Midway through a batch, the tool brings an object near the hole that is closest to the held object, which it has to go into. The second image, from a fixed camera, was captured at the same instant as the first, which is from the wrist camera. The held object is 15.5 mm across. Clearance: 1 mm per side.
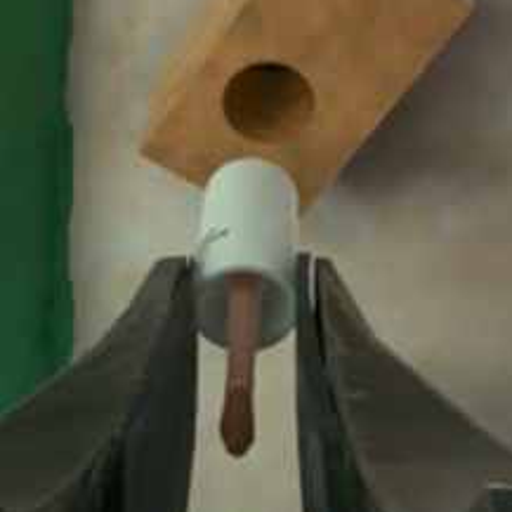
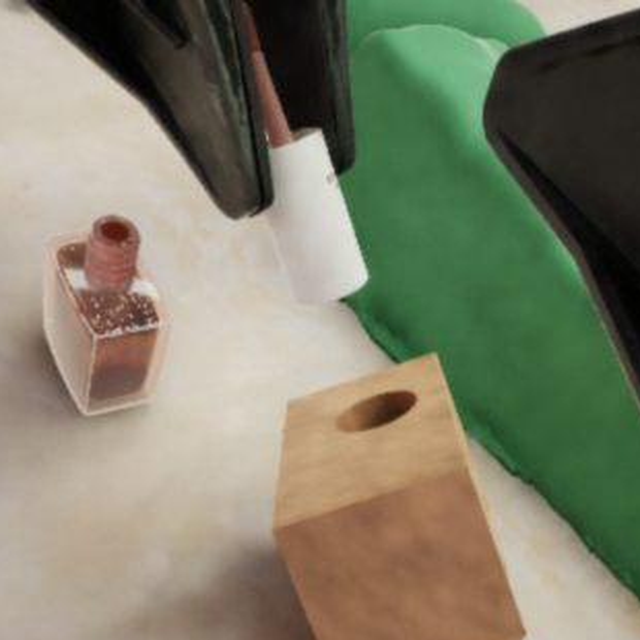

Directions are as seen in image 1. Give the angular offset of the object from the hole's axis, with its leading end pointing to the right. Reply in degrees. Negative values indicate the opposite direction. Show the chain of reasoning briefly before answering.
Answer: Leading end at [251, 196]
50 mm back along its center line: [238, 402]
If it were straight, that would be at [240, 419]
The difference has a component of 2.2 px to the left
At about 8.03 px/mm, that's 2.2 / 8.03 = 0.3 mm
Its rear end leans asin(0.3 / 50) = 0° that way
Final answer: 0
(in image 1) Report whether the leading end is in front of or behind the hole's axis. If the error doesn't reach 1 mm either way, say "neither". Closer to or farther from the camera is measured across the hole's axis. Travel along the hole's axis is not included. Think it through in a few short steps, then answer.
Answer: Image 1: leading end at [251, 196], hole at [268, 103]
Image 2: leading end at [331, 291], hole at [375, 411]
Let g be the gap along the axis, d the offset away from image 1's camera, and s the offset to the right in image 1
s ≈ -2.4 mm
In image 1 it looks 15.8 mm out along the axis: 0.48 g + 0.88 d + 0.01 s = 15.8
In image 2 it looks 25.0 mm out along the axis: 0.94 g + 0.31 d - 0.15 s = 25.0
Solving: g = 24.7 mm, d = 4.5 mm
Final answer: Behind
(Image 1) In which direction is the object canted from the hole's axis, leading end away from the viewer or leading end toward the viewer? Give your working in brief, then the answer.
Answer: If it were straight, the object would be seen about 34° from end-on
It's seen about 31° from end-on
Its rear end leans 34 - 31 = 3° toward the viewer, so its leading end points away from the viewer
Final answer: Away
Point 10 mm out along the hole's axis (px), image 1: [267, 130]
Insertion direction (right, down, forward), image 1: [-0.01, -0.50, 0.87]
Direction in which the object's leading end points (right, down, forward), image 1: [-0.01, -0.45, 0.89]
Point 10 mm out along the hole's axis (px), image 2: [358, 366]
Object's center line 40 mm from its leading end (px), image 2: [265, 95]
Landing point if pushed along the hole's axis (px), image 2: [373, 402]
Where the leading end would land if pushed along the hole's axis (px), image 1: [254, 124]
